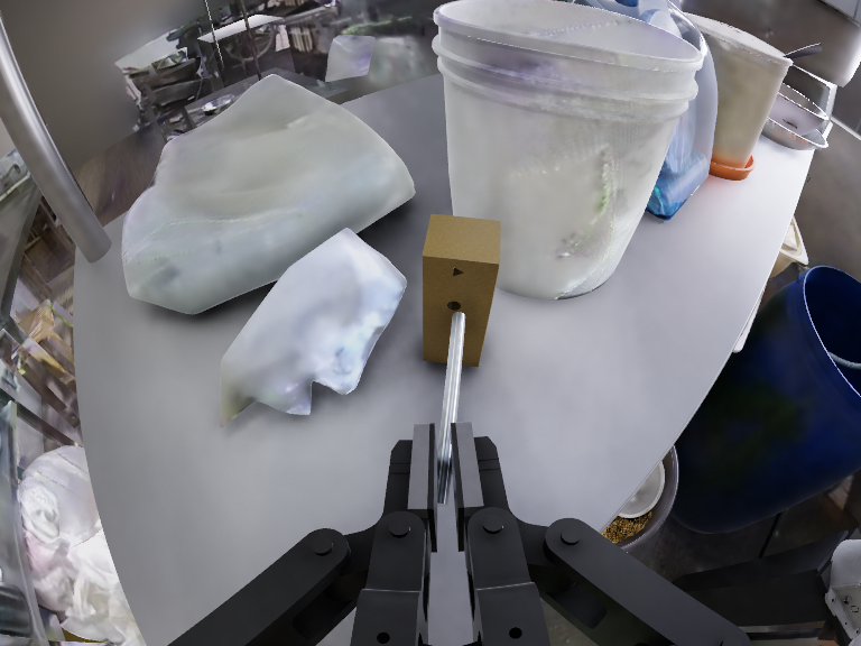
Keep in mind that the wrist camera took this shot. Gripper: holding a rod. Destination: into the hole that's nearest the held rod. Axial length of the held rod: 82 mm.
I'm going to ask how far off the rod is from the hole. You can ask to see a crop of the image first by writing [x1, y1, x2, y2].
[410, 250, 530, 370]
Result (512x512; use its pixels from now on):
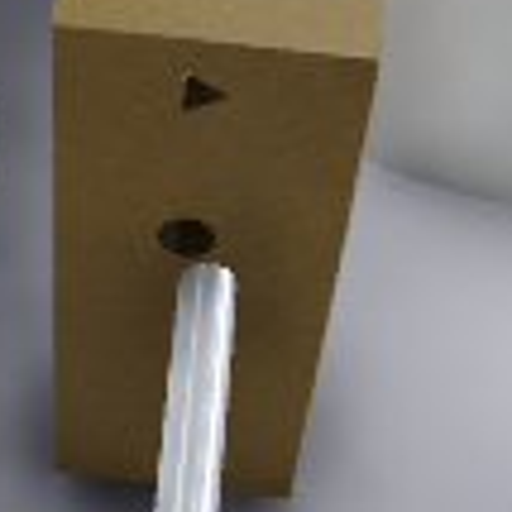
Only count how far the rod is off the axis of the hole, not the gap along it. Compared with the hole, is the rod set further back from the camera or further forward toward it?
Further forward
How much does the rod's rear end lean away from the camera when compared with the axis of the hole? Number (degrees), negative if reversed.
0.1
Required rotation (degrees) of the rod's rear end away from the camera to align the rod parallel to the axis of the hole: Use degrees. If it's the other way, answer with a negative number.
-0.1
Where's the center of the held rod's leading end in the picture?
(207, 281)
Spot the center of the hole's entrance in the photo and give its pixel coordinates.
(186, 237)
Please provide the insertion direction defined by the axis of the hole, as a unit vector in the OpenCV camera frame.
[0.13, -0.79, 0.60]
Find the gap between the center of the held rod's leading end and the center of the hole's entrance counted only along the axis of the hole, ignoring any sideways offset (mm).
7.2
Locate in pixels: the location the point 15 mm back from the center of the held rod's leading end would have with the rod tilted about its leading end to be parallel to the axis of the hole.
(194, 401)
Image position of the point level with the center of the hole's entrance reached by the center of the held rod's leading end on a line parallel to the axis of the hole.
(213, 228)
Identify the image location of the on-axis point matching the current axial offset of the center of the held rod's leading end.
(180, 290)
